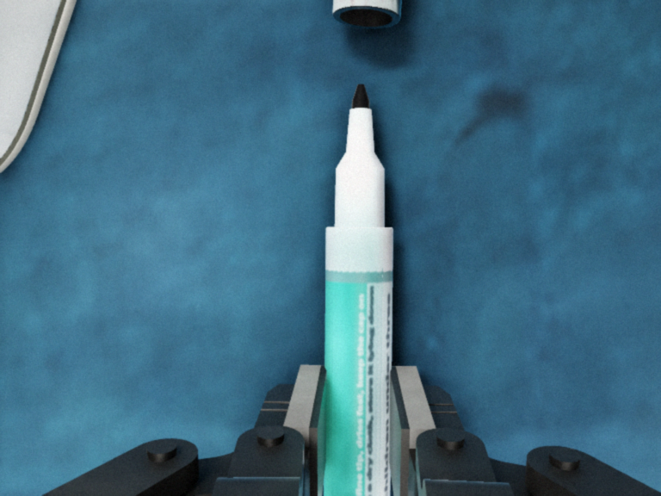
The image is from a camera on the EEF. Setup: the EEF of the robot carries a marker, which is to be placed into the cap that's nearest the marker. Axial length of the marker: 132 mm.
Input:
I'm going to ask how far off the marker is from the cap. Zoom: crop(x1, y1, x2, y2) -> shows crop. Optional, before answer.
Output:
crop(220, 0, 480, 260)
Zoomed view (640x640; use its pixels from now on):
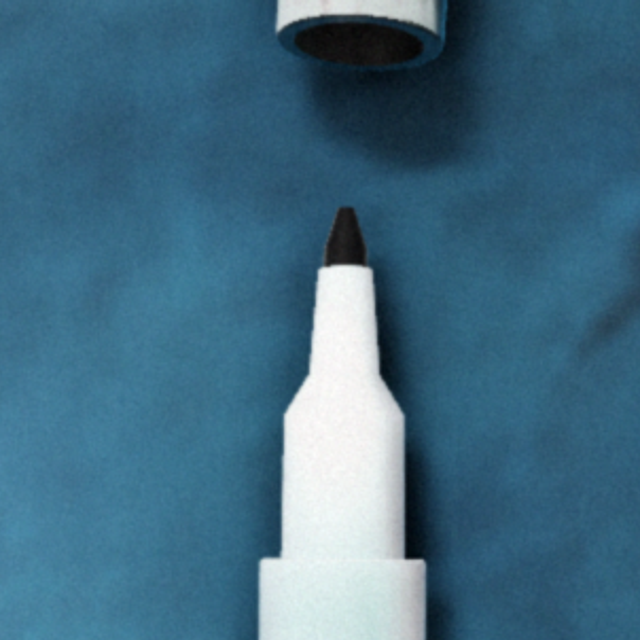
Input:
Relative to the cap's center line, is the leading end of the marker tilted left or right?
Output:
left
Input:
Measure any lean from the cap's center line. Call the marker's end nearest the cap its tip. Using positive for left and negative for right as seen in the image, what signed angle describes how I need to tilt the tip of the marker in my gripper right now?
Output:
-4°
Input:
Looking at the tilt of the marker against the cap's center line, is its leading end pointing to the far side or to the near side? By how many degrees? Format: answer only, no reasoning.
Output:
0°
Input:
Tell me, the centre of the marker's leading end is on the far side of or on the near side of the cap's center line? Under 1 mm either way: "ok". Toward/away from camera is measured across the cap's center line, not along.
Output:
far side
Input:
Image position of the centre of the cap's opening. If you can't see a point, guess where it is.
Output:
(359, 44)
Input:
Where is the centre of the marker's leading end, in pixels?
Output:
(346, 208)
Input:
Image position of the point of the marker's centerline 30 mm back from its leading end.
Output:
(342, 518)
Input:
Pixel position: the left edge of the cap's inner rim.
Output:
(293, 40)
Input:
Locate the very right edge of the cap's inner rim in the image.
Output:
(424, 48)
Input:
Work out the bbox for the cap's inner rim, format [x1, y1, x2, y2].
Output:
[294, 21, 424, 65]
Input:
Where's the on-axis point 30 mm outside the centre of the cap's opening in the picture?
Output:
(336, 360)
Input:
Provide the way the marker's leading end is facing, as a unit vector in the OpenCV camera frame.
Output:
[0.01, -1.00, -0.03]
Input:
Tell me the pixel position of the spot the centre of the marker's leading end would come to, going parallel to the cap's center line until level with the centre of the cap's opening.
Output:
(357, 51)
